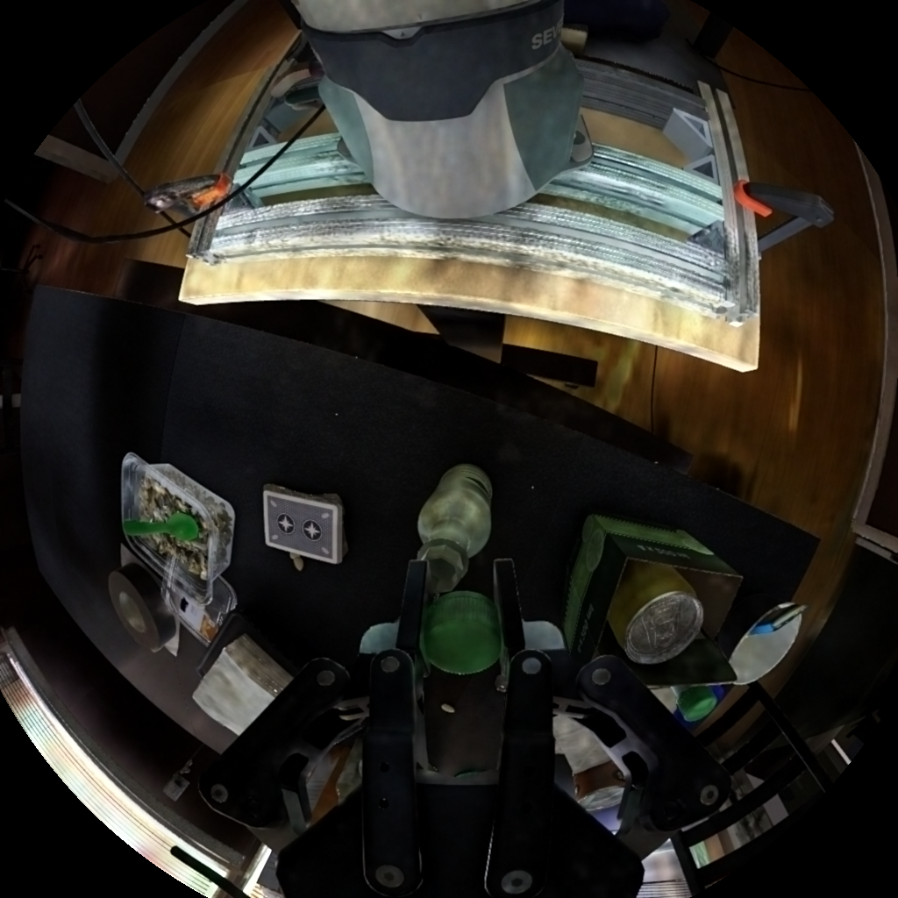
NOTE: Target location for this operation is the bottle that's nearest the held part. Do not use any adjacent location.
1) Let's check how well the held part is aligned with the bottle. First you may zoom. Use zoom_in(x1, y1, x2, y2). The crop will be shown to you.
zoom_in(390, 520, 570, 700)
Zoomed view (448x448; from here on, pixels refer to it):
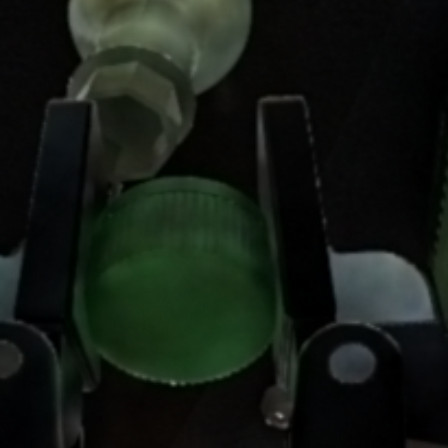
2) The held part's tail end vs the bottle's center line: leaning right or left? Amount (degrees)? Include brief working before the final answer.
Leading end at [182, 249]
10 mm back along its center line: [180, 294]
If it were straight, that would be at [175, 292]
The difference has a component of 5.4 px right
At about 7.52 px/mm, that's 5.4 / 7.52 = 0.7 mm
Its tail end leans asin(0.7 / 10) = 4° that way, so its leading end points left
=> 4° right
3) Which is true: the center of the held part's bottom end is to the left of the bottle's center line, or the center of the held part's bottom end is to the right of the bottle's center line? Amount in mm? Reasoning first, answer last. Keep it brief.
Leading end at [182, 249], bottle at [119, 136]
Gap along the axis ≈ 41.2 mm
Pushed straight on, it lands at [202, 120]
Its miss has a component of 76.7 px right
Scale that way ≈ 5.37 px/mm
Offset = 76.7 / 5.37 = 14.3 mm
=> 14.3 mm right
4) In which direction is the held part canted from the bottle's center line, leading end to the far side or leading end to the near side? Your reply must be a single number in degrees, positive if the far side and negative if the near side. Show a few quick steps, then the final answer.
If it were straight, the held part would be seen about 36° from end-on
It's seen about 38° from end-on
Its tail end leans 38 - 36 = 2° to the far side, so its leading end points to the near side
=> -2
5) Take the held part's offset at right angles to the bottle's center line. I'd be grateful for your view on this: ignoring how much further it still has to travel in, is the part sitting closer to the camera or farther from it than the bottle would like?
closer
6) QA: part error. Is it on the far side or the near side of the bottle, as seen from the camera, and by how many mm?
Near side, 7.3 mm
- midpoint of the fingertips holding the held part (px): [179, 138]
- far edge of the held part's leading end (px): [163, 313]
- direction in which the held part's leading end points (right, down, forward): [0.06, -0.18, 0.98]
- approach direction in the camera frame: [0.13, -0.14, 0.98]
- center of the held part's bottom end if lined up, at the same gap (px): [76, 264]
